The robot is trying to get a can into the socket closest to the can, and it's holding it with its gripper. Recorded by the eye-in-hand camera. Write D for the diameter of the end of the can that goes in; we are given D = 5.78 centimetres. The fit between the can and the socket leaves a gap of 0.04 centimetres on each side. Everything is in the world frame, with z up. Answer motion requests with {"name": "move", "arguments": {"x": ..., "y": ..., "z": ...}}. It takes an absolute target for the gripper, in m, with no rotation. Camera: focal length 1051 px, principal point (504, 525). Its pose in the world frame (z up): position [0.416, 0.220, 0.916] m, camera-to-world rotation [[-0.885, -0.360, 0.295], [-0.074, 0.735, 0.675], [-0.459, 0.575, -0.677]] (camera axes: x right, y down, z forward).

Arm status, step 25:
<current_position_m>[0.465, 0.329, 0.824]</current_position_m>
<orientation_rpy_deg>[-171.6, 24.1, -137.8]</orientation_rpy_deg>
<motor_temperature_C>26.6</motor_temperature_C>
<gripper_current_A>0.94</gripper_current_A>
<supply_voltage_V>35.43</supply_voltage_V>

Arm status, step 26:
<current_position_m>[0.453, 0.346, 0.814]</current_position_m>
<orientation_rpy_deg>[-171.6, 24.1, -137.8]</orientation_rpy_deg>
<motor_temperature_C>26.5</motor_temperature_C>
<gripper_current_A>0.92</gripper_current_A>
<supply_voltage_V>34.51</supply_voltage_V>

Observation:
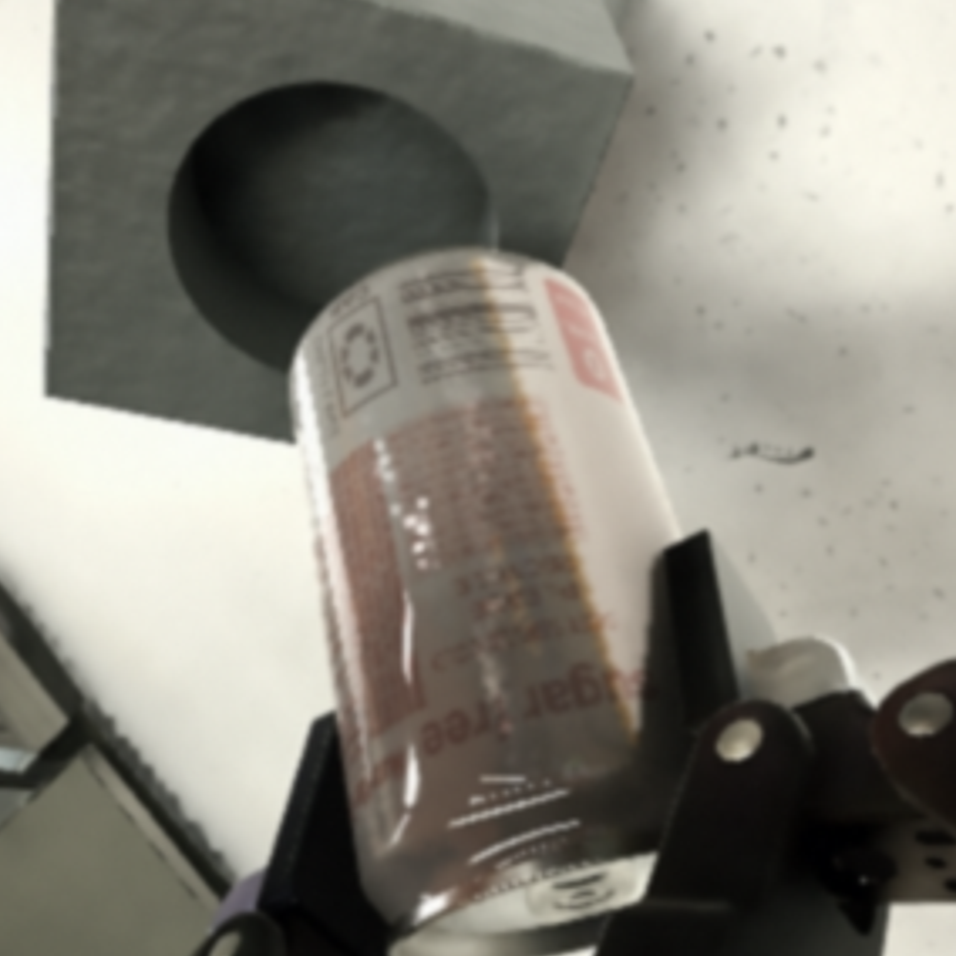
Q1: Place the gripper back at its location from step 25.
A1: {"name": "move", "arguments": {"x": 0.465, "y": 0.329, "z": 0.824}}
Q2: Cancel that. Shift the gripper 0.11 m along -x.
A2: {"name": "move", "arguments": {"x": 0.343, "y": 0.346, "z": 0.814}}
